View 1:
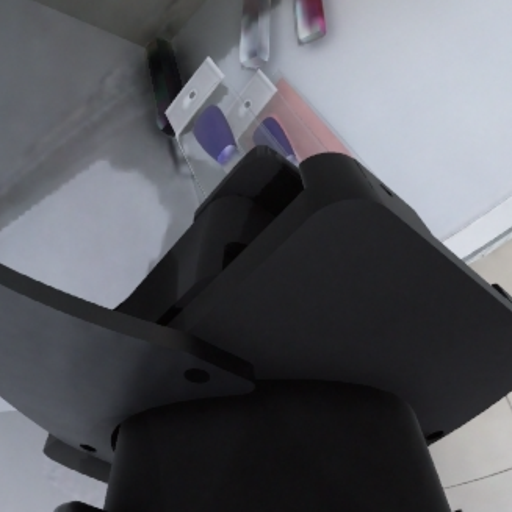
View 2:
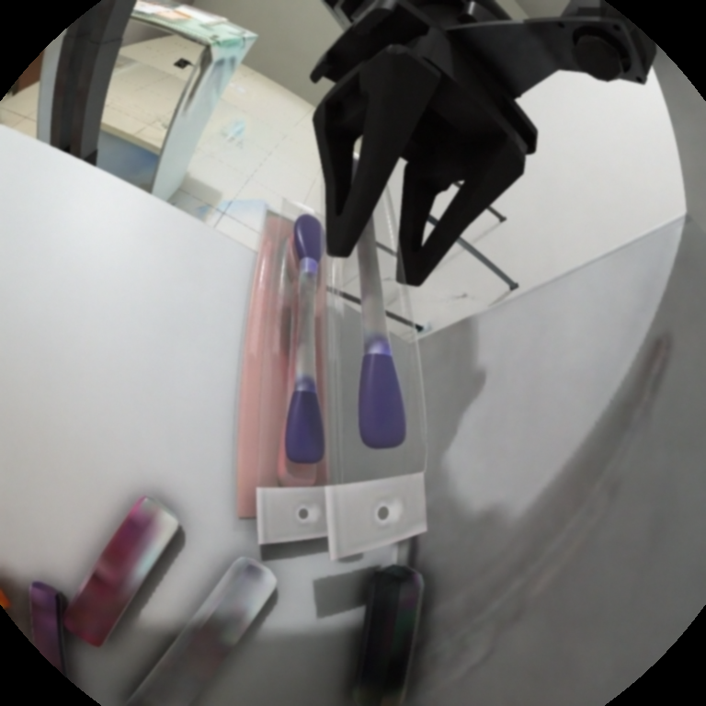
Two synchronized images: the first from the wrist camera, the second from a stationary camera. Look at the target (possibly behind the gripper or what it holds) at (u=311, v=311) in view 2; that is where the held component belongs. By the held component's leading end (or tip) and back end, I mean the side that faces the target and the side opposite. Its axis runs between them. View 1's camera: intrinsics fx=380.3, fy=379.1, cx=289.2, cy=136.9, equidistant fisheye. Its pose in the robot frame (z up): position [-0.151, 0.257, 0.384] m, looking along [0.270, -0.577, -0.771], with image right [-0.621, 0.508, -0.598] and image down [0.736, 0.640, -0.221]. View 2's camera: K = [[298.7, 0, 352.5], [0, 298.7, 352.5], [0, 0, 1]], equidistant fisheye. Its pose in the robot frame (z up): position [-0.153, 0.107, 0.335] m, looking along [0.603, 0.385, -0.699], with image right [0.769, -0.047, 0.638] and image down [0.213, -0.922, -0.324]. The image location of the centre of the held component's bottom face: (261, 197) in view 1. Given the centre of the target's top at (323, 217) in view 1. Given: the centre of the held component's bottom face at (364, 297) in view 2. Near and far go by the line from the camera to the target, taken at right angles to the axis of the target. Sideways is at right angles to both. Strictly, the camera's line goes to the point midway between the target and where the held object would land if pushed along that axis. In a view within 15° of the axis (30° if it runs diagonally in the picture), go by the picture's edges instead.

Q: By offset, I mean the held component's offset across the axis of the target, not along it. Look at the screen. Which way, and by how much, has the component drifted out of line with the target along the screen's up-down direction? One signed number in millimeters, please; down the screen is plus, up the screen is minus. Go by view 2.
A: +8.6 mm
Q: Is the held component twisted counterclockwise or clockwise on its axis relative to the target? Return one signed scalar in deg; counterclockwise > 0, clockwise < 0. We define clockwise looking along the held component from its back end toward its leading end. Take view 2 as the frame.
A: 3
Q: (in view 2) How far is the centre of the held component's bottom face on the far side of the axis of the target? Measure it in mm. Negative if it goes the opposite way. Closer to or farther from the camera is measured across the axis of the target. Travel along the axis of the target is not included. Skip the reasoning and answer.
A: -6.2
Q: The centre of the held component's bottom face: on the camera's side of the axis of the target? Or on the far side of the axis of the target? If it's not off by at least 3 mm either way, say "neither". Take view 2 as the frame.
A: camera's side
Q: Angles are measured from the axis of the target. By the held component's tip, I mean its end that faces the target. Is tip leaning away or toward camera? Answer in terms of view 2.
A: away
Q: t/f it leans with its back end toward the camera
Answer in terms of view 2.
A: true
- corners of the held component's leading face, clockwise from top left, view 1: (210, 57), (454, 348), (355, 419), (166, 113)
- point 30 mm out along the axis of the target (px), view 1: (286, 213)
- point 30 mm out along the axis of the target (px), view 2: (348, 283)
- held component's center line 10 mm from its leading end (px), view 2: (379, 286)
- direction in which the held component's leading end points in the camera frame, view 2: [-0.57, 0.30, 0.77]
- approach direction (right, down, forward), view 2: [-0.64, 0.32, 0.70]
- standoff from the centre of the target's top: 36.9 mm
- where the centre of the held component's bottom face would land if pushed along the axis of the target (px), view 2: (314, 330)
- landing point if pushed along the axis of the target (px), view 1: (309, 204)
